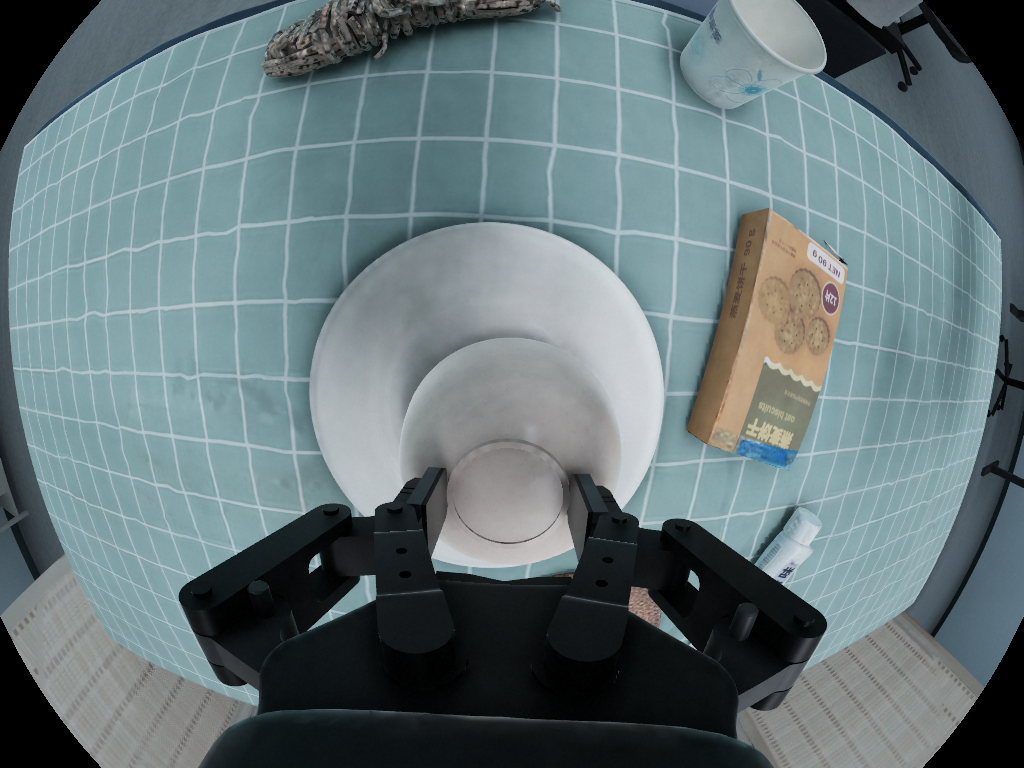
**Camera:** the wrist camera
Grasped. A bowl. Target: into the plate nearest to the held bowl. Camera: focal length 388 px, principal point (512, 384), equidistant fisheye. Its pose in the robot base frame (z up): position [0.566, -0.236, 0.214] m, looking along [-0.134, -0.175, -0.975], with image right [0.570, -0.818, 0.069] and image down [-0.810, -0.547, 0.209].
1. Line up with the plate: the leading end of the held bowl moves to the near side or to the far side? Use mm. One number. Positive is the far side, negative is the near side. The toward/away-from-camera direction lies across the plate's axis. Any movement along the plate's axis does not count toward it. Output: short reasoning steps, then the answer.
Leading end at (510, 447), plate at (488, 413)
Gap along the axis ≈ 9.9 mm
Pushed straight in, it lands at (509, 441)
Its miss has a component of 29.7 px to the far side
Scale that way ≈ 1.72 px/mm
Offset = 29.7 / 1.72 = 17.3 mm
Answer: -17.3

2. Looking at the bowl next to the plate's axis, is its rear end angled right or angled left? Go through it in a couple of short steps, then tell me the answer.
Leading end at (510, 447)
50 mm back along its center line: (508, 491)
If it were straight, that would be at (518, 491)
The difference has a component of 10.1 px left
At about 2.43 px/mm, that's 10.1 / 2.43 = 4.2 mm
Its rear end leans asin(4.2 / 50) = 5° that way, so its leading end points right
Answer: left

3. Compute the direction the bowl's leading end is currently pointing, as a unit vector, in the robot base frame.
[0.04, -0.07, -1.00]

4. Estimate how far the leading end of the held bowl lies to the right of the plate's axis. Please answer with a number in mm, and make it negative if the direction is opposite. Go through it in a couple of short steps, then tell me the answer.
Leading end at (510, 447), plate at (488, 413)
Gap along the axis ≈ 9.9 mm
Pushed straight in, it lands at (509, 441)
Its miss has a component of 17.5 px right
Scale that way ≈ 1.82 px/mm
Offset = 17.5 / 1.82 = 9.6 mm
Answer: 9.6

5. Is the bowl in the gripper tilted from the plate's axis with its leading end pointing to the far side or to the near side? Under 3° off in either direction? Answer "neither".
neither

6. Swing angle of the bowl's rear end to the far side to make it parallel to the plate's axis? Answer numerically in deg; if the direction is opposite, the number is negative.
1

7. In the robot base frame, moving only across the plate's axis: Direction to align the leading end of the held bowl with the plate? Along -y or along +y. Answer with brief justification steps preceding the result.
Move right ≈ -9.6 mm, along [0.65, -0.76, 0.00]
Move to the far side ≈ -17.3 mm, along [-0.76, -0.65, 0.00]
y: -9.6 × -0.76 + -17.3 × -0.65 = 18.5 mm
Answer: +y

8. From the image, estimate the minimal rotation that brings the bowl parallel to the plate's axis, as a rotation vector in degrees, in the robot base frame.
[4, 2, 0]

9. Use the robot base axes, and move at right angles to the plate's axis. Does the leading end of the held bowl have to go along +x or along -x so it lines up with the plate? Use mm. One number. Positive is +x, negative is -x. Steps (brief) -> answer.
Move right ≈ -9.6 mm, along [0.65, -0.76, 0.00]
Move to the far side ≈ -17.3 mm, along [-0.76, -0.65, 0.00]
x: -9.6 × 0.65 + -17.3 × -0.76 = 6.9 mm
Answer: 6.9

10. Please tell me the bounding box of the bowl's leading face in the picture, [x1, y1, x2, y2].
[403, 338, 618, 538]

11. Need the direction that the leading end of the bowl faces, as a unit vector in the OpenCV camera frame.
[0.02, -0.20, 0.98]

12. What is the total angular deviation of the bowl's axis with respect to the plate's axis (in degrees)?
5°
